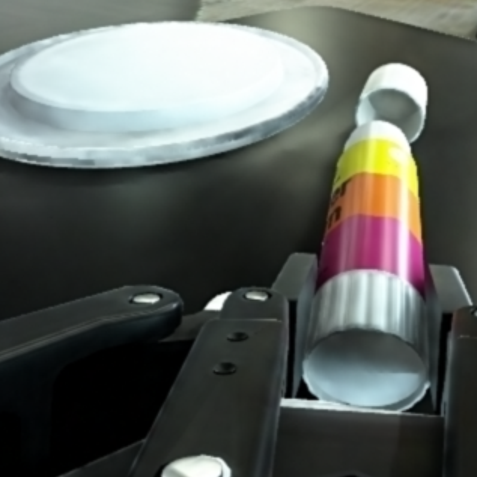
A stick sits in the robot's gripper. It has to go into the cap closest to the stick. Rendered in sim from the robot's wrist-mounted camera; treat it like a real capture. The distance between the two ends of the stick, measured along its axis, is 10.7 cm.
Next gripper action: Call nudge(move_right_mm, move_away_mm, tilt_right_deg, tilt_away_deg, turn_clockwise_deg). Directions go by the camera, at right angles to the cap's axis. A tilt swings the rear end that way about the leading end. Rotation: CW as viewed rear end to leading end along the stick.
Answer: nudge(1.4, -1.9, -6, 1, 0)
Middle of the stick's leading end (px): [377, 147]
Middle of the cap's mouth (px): [388, 118]
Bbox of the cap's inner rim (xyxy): [357, 88, 421, 146]
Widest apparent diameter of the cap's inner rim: 65 px
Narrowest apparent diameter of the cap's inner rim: 58 px
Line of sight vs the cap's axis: 26°
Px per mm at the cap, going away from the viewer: 2.1
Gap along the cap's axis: 24 mm
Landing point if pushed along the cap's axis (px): [384, 121]
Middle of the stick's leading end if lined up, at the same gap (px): [382, 144]
